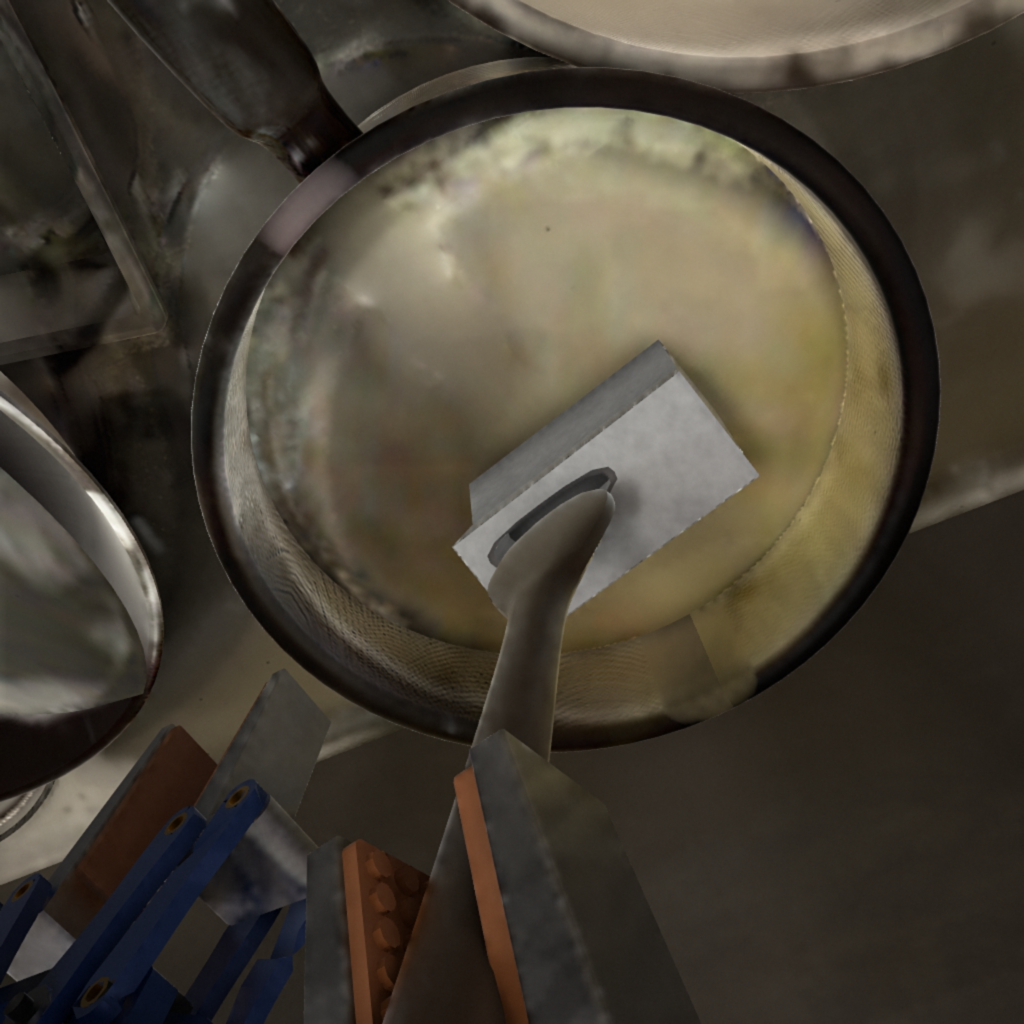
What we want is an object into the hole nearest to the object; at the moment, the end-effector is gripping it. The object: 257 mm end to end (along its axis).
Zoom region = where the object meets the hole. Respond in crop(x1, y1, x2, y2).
crop(340, 340, 720, 720)
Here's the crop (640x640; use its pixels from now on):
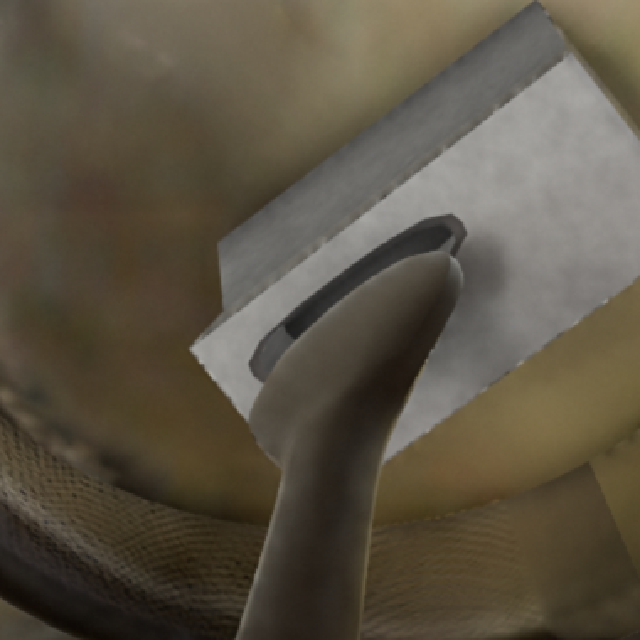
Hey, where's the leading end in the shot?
(365, 297)
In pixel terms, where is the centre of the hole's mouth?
(355, 299)
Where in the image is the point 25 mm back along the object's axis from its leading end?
(355, 338)
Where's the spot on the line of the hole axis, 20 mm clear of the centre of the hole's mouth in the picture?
(342, 324)
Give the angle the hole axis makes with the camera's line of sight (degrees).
12.4
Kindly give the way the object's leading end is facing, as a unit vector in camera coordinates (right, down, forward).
[0.10, -0.24, 0.97]
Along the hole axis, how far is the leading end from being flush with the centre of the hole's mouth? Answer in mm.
Hard to tell when looking along the axis: probably 0 to 26 mm. A side view would help.
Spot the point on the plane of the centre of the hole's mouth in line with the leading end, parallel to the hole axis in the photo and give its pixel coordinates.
(367, 292)
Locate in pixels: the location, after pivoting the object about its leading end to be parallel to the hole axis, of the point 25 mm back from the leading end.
(349, 328)
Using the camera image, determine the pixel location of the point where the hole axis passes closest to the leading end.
(352, 304)
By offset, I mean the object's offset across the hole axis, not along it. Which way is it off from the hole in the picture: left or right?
Right
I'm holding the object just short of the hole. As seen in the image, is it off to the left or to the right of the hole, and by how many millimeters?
To the right, 2.0 mm
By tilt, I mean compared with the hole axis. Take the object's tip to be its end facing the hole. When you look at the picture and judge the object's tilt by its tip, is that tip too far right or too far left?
The tip is too far left.
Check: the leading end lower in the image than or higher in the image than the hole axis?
higher
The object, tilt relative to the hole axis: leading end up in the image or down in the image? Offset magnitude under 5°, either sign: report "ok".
ok
